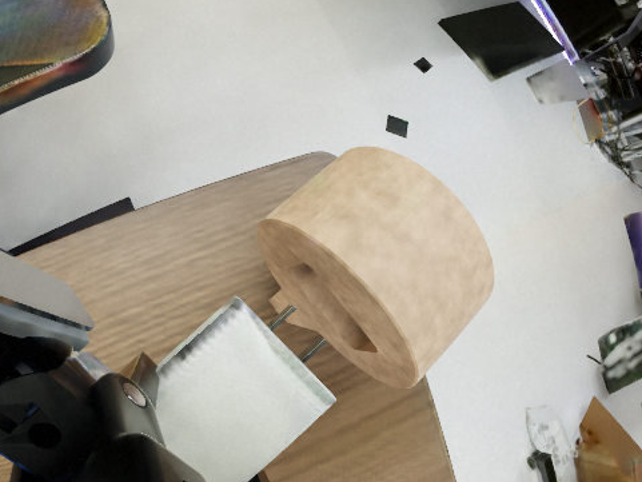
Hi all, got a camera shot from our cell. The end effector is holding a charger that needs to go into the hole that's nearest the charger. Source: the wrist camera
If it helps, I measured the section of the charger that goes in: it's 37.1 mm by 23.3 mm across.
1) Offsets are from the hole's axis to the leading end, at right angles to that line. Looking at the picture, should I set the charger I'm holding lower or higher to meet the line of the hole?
lower

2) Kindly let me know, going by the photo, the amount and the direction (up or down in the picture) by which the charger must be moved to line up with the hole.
Down, 2 mm

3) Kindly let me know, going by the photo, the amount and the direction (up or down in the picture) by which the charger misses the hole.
Up, 2 mm

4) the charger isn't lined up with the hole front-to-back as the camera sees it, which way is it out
forward, toward the camera

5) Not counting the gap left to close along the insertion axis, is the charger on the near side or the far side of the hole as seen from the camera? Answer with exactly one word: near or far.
near

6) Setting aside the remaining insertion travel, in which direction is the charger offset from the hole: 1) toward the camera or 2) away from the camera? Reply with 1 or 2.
1

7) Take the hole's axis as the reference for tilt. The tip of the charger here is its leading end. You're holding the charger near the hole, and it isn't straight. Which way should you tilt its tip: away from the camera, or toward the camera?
away

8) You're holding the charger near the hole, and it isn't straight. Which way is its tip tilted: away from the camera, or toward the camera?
toward

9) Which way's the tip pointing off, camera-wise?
Toward the camera.
